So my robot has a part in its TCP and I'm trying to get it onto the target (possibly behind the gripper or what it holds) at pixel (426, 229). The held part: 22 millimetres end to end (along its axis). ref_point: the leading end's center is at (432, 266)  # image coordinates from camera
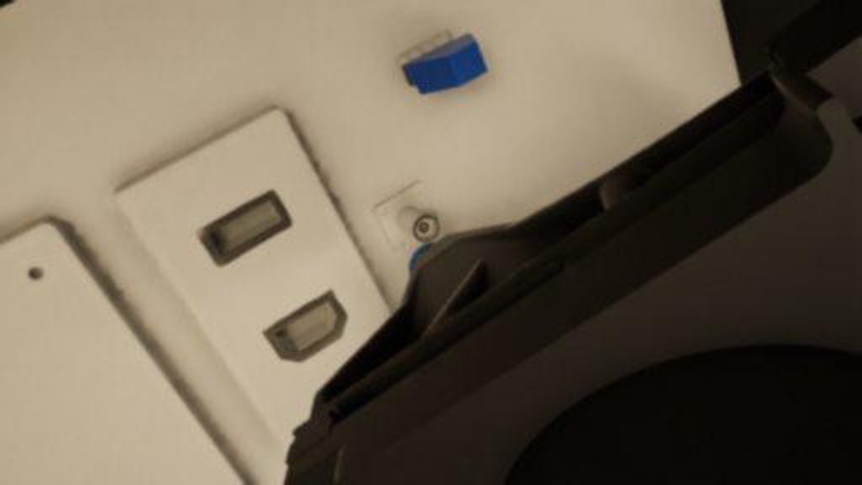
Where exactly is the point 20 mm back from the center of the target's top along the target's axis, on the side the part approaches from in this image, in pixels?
(455, 245)
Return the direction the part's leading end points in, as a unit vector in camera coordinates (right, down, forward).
[-0.31, -0.23, 0.92]
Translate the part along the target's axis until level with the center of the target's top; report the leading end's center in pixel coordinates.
(415, 254)
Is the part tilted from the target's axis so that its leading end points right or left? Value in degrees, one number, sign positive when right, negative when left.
5
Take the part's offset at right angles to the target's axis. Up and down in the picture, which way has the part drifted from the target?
Down
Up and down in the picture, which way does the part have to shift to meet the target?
Up
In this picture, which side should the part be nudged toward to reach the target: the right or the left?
It should be nudged toward the right.
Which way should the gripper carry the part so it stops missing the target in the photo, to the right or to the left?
It should carry it to the right.
